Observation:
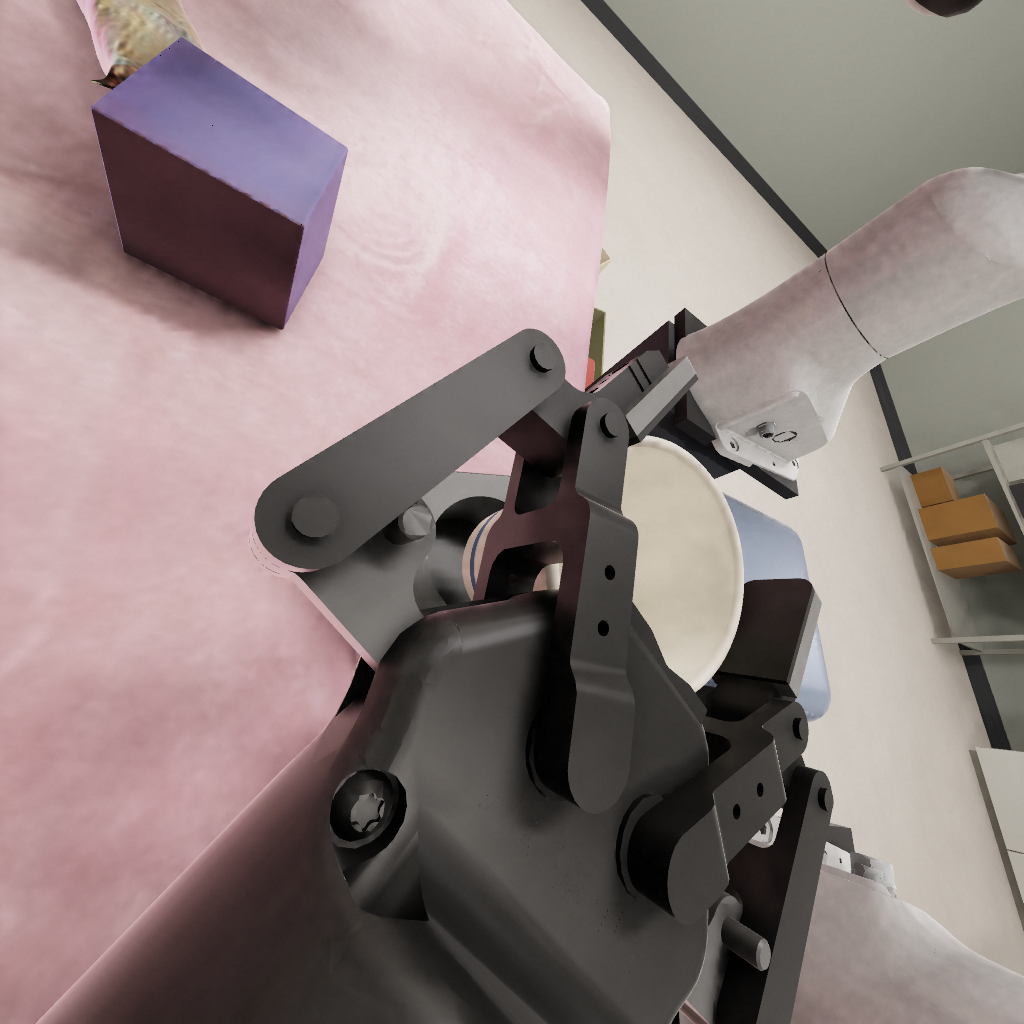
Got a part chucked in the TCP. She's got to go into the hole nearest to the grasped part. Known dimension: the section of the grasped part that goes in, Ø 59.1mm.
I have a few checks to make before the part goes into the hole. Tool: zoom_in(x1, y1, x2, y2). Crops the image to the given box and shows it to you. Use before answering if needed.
zoom_in(290, 350, 720, 780)
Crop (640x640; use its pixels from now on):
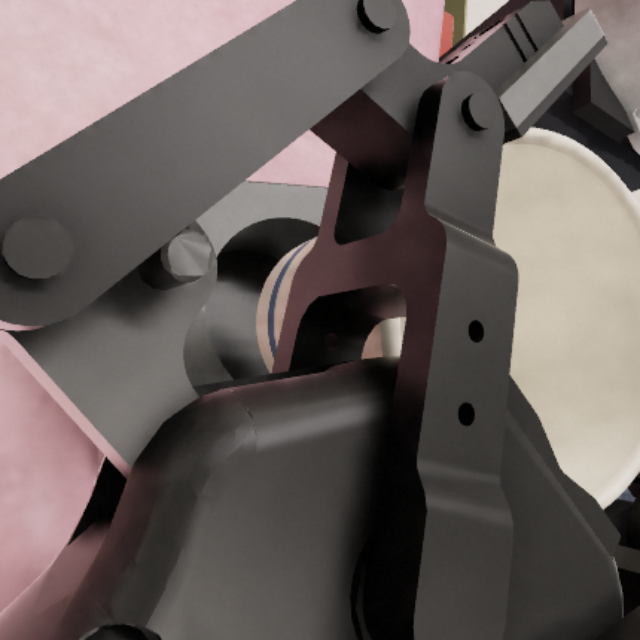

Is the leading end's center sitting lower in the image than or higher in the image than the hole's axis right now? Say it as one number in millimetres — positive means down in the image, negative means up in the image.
7.7

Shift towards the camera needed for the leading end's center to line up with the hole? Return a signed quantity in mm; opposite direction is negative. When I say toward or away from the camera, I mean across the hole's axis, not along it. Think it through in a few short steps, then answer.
Leading end at [335, 321], hole at [298, 310]
Gap along the axis ≈ 12.1 mm
Pushed straight in, it lands at [315, 329]
Its miss has a component of 8.6 px away from the camera
Scale that way ≈ 2.68 px/mm
Offset = 8.6 / 2.68 = 3.2 mm
So: 3.2

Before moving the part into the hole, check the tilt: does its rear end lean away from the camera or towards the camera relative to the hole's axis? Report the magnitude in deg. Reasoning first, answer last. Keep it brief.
Leading end at [335, 321]
50 mm back along its center line: [438, 321]
If it were straight, that would be at [445, 280]
The difference has a component of 18.9 px towards the camera
At about 3.09 px/mm, that's 18.9 / 3.09 = 6.1 mm
Its rear end leans asin(6.1 / 50) = 7° that way, so its leading end points away from the camera
So: towards, 7°

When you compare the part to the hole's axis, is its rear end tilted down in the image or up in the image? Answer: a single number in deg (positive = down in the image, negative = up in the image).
9

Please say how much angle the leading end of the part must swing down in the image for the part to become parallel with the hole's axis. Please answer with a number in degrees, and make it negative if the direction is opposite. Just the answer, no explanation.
9
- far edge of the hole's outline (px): [370, 281]
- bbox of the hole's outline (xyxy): [205, 217, 378, 410]
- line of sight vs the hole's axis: 31°
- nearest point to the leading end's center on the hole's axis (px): [317, 301]
